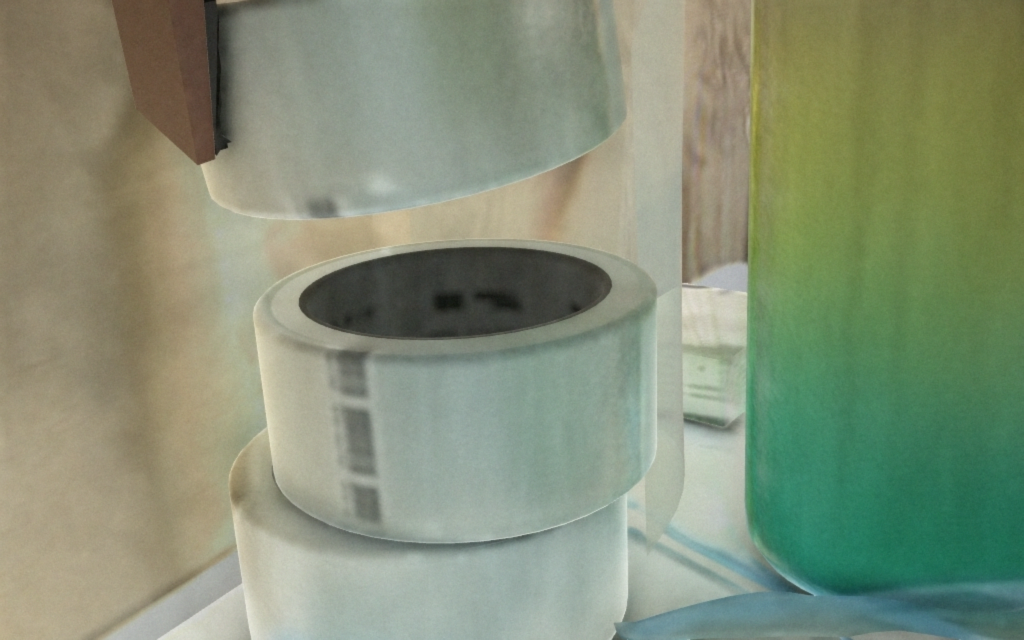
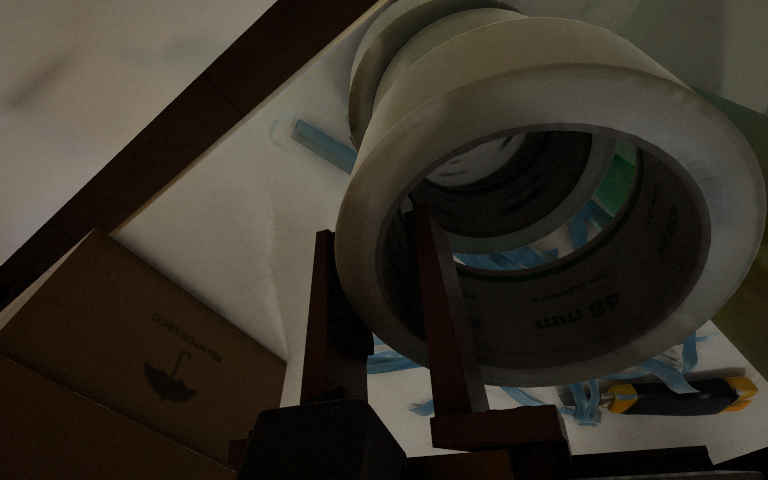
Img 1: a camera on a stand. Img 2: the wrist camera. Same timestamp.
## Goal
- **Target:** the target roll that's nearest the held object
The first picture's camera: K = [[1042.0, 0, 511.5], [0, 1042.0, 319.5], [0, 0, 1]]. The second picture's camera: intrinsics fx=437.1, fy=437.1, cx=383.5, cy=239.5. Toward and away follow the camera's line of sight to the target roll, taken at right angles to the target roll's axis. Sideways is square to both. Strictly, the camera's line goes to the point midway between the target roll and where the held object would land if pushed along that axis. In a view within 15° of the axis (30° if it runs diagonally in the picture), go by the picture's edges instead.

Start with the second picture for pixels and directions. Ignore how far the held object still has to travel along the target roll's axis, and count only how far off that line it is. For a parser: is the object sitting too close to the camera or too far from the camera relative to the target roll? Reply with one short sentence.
It is too close to the camera.

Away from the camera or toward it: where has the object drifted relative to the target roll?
Toward it

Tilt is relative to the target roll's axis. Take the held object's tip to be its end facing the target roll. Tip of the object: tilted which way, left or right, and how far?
9° to the right

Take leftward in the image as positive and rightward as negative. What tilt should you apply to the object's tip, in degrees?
9°
